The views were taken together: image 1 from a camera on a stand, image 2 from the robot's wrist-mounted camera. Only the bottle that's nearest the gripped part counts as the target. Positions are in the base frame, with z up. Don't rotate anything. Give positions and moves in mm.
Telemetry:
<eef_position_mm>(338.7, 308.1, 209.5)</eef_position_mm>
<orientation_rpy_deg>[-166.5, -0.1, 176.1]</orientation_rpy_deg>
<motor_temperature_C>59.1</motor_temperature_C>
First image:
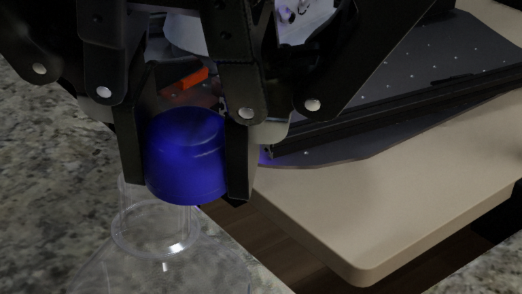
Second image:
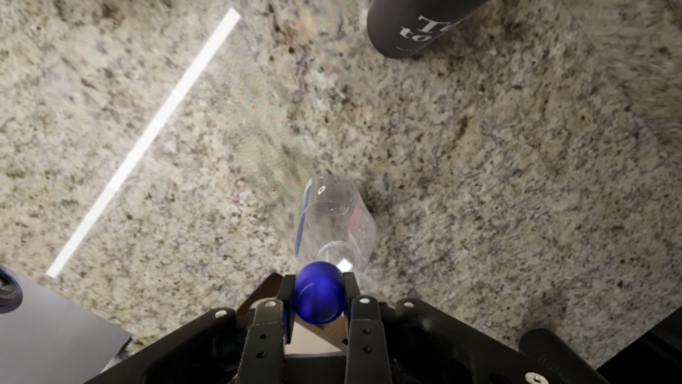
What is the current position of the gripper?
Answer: (338.7, 308.1, 209.5)
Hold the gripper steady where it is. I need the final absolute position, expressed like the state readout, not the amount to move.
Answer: (338.7, 308.1, 209.5)
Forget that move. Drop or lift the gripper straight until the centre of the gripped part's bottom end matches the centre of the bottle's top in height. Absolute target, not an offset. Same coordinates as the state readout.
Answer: (338.7, 308.1, 204.6)
